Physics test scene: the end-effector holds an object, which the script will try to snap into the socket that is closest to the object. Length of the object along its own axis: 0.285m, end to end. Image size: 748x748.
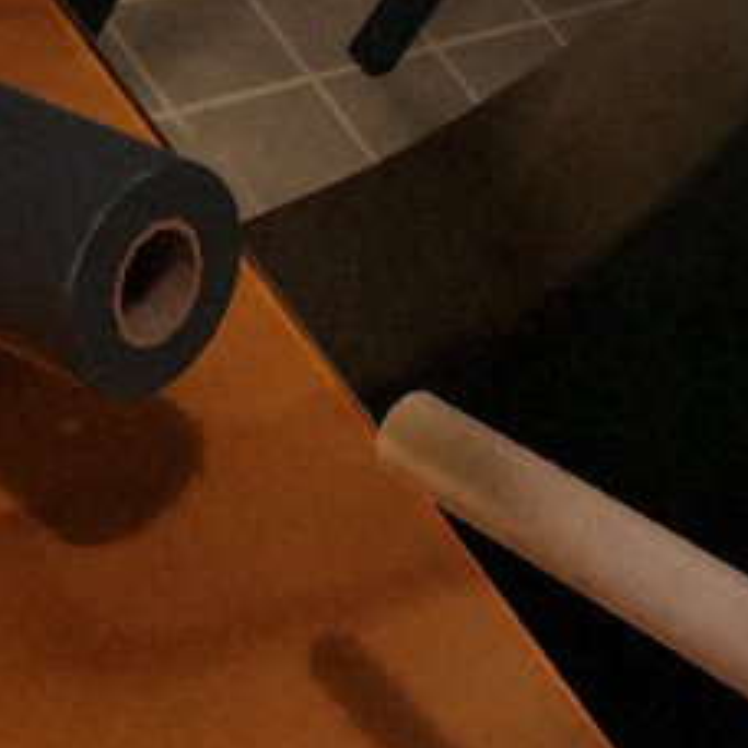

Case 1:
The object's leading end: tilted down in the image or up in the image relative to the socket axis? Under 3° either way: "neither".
Up
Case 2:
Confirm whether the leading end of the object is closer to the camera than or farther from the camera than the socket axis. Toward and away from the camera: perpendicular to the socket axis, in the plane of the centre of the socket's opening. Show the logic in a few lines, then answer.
Leading end at (404, 431), socket at (158, 283)
Gap along the axis ≈ 30.9 mm
Pushed straight in, it lands at (173, 323)
Its miss has a component of 30.3 px farther from the camera
Scale that way ≈ 5.86 px/mm
Offset = 30.3 / 5.86 = 5.2 mm
=> Farther
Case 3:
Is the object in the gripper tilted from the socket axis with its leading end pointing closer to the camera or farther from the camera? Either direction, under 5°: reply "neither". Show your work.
Leading end at (404, 431)
30 mm back along its center line: (639, 565)
If it were straight, that would be at (665, 554)
The difference has a component of 16.1 px closer to the camera
At about 4.34 px/mm, that's 16.1 / 4.34 = 3.7 mm
Its tail end leans asin(3.7 / 30) = 7° that way, so its leading end points farther from the camera
=> Farther
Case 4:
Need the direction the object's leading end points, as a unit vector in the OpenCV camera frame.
[-0.68, -0.38, 0.63]
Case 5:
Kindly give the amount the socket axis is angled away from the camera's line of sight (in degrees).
52
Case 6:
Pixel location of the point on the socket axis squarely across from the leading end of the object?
(393, 390)
